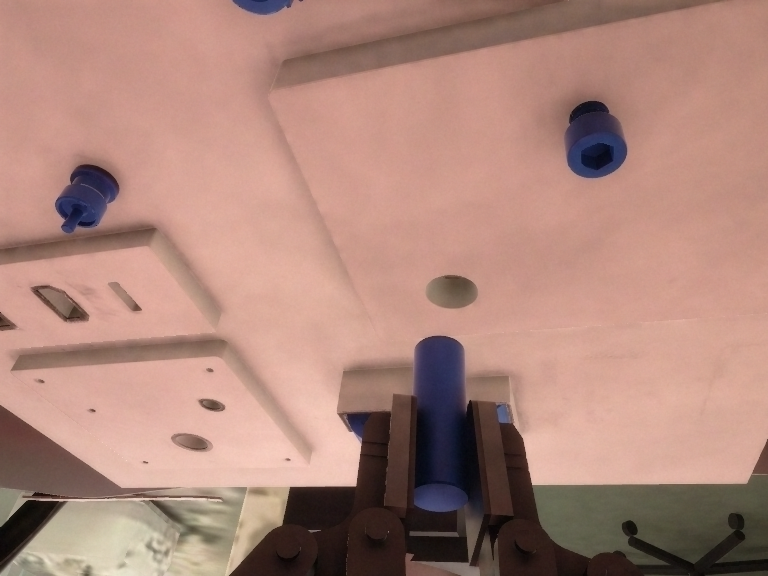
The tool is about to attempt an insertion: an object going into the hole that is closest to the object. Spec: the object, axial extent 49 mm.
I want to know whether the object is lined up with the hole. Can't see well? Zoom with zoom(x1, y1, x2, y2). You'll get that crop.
zoom(150, 176, 550, 576)
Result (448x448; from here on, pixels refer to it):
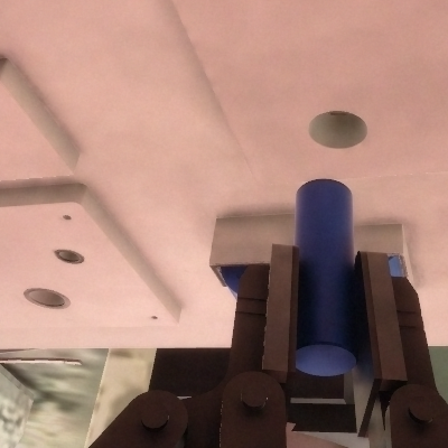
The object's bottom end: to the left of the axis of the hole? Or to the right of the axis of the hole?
left
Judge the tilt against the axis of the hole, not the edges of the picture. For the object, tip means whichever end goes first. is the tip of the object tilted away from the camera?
yes
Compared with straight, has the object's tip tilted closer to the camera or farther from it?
Farther from the camera.
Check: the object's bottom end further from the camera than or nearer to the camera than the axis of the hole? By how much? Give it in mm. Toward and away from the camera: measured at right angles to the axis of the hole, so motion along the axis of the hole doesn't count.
further, 7.5 mm
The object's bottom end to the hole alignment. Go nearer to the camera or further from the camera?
nearer
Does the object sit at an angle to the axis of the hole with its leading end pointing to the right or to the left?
left
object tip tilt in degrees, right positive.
-2
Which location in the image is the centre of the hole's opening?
(337, 130)
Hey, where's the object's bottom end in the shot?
(324, 196)
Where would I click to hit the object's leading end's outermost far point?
(323, 214)
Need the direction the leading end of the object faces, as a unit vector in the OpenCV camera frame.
[0.07, -0.69, 0.72]
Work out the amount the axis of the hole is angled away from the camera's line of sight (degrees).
50°
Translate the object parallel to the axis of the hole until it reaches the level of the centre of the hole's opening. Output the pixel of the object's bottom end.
(326, 146)
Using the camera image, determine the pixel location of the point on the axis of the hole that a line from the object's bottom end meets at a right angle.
(336, 181)
